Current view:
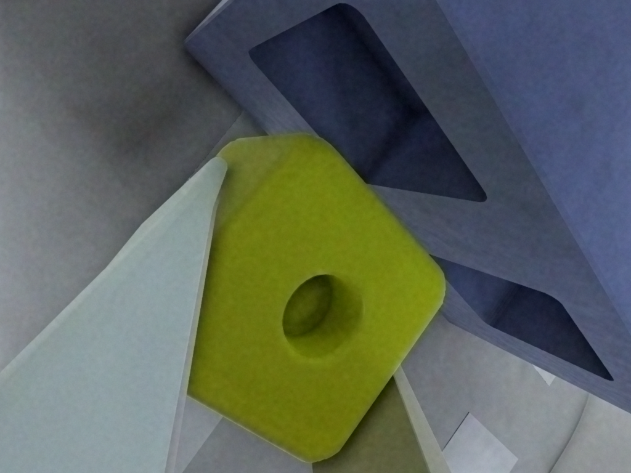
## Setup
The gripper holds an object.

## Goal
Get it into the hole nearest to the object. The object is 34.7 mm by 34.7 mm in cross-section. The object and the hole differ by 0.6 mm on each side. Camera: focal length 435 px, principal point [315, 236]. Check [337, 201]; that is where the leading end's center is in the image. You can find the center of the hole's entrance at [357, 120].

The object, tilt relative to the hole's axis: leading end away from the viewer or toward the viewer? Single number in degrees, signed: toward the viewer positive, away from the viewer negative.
-1
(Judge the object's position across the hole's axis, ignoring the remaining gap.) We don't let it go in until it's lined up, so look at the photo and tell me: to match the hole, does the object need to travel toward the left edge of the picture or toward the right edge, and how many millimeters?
Toward the left edge, 6 mm
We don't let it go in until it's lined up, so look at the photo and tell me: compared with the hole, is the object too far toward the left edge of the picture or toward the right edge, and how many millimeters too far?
Toward the right edge, 6 mm
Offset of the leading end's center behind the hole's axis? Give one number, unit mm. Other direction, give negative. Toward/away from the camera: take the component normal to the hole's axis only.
4
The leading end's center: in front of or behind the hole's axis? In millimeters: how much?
4 mm behind
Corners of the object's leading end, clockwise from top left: [234, 133], [320, 122], [461, 284], [346, 243]
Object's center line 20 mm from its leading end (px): [263, 295]
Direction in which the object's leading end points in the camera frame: [0.61, -0.77, 0.17]
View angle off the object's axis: 75 deg
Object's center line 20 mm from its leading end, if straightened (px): [263, 295]
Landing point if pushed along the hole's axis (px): [378, 150]
